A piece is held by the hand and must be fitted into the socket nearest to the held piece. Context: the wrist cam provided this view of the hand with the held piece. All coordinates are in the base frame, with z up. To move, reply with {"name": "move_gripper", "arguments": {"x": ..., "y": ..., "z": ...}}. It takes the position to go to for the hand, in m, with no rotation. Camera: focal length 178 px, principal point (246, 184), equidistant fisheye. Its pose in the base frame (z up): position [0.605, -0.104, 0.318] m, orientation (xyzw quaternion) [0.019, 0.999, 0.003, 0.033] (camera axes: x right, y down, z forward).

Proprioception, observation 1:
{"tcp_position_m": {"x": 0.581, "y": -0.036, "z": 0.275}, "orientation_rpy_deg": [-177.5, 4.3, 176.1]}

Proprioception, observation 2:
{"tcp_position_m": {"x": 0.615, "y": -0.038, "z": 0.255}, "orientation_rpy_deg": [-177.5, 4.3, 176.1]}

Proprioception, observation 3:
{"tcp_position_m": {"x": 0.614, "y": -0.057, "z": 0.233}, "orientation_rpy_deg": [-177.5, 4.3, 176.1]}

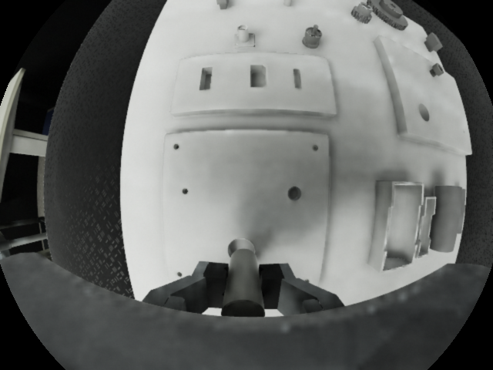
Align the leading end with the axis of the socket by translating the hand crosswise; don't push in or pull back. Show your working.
Now at {"x": 0.614, "y": -0.057, "z": 0.233}
Move by {"x": 0.002, "y": -0.004, "z": 0.000}
x: 0.614 + 0.002 = 0.616
y: -0.057 - 0.004 = -0.061
z: 0.233 + 0.000 = 0.233
Answer: {"name": "move_gripper", "arguments": {"x": 0.616, "y": -0.061, "z": 0.233}}

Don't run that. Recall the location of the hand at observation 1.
{"x": 0.581, "y": -0.036, "z": 0.275}

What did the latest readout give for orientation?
[-177.5, 4.3, 176.1]

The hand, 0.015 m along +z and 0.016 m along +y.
{"name": "move_gripper", "arguments": {"x": 0.614, "y": -0.041, "z": 0.248}}
